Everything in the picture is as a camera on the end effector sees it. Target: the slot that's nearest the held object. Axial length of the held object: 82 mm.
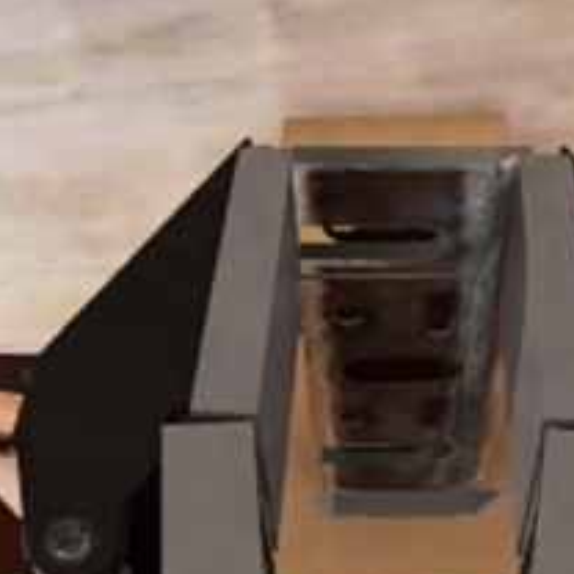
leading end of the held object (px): (404, 485)
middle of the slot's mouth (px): (418, 504)
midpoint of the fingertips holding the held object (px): (403, 240)
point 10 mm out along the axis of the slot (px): (416, 481)
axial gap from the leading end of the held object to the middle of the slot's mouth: 1 mm
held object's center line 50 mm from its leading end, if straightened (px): (389, 337)
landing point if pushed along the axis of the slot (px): (404, 488)
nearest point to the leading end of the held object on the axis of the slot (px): (417, 501)
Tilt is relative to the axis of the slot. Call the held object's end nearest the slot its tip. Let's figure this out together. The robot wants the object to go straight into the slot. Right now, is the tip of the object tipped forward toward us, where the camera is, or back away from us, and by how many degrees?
Forward toward us, 3.3 degrees.
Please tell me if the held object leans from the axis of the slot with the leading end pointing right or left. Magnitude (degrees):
left, 3.3°
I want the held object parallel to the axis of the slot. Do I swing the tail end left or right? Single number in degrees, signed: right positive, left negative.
-3.3
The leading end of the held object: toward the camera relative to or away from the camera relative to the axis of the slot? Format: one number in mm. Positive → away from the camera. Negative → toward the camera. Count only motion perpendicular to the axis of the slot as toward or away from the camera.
+3
